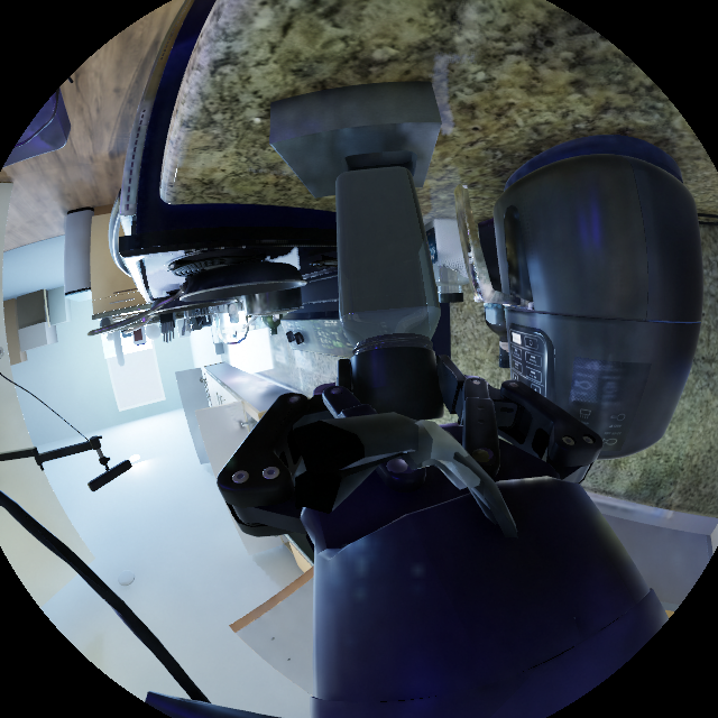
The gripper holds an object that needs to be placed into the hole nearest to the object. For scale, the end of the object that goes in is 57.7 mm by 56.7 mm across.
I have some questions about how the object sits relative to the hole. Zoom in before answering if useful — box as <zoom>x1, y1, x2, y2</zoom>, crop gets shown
<zoom>220, 120, 610, 510</zoom>
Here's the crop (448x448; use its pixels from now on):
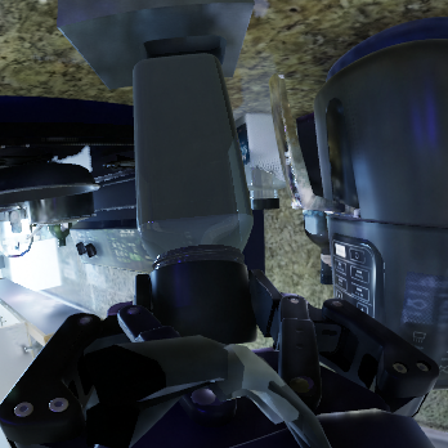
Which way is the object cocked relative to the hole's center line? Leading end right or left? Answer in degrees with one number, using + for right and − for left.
-2
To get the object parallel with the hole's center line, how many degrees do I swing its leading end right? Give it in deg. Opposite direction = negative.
2
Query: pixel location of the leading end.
(178, 82)
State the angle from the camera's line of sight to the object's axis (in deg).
44 degrees
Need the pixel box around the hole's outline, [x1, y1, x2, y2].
[136, 34, 228, 74]
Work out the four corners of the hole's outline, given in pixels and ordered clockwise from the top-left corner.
(136, 42), (228, 34), (222, 68), (149, 74)
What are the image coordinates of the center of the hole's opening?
(184, 55)
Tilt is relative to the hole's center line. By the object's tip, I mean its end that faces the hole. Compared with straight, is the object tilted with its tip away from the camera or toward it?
It's tilted with its tip away from the camera.
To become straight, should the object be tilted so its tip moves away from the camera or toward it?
It should be tilted so its tip moves toward the camera.
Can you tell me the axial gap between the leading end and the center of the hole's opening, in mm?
23.7 mm
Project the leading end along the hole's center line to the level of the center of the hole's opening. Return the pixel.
(175, 53)
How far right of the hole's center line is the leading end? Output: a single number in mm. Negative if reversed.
-6.3
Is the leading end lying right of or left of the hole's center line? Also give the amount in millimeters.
Left, 6.3 mm
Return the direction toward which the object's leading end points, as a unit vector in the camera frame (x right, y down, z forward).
[-0.06, -0.98, 0.21]
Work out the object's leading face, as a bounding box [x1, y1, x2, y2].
[133, 51, 218, 110]
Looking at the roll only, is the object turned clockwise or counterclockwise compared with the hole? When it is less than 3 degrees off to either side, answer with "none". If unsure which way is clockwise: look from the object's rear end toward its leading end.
none
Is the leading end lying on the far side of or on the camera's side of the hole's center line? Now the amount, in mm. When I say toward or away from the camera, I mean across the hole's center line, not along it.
Hard to tell from this view: somewhere between 6.0 mm to the camera's side and 4.0 mm to the far side. I'd look again from closer, or from another side.
